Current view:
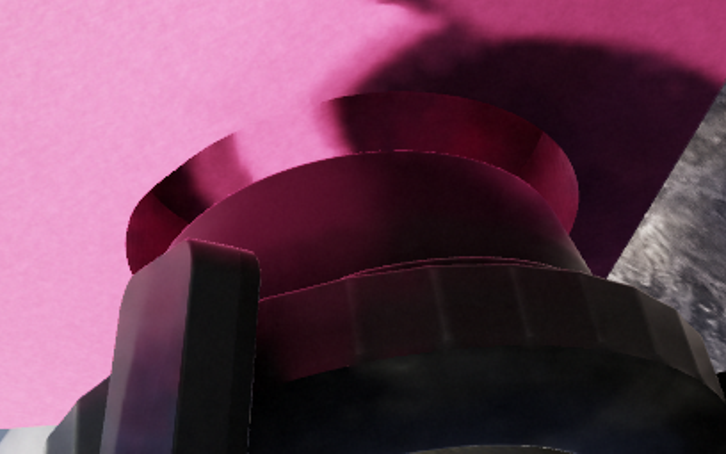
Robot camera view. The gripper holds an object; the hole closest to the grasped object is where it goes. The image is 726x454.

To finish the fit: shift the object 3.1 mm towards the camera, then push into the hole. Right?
No. That move goes the wrong way. Tilt the object's back end 2.8° away from the camera, pivoting on its leading end. Move the object 3.1 mm away from the camera. Then slide it straight in.
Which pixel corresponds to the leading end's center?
x=364, y=283
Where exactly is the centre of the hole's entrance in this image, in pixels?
x=361, y=239
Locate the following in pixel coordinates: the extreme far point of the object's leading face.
x=378, y=382
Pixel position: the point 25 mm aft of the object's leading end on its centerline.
x=387, y=431
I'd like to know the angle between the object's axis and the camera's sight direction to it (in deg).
56.6°
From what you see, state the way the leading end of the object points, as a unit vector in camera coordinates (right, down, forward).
[-0.20, -0.71, 0.67]
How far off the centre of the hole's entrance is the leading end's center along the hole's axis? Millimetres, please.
10.1 mm
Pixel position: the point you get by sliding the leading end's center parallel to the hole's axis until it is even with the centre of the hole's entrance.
x=357, y=229
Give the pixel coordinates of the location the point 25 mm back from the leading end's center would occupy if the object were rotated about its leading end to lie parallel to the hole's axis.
x=385, y=435
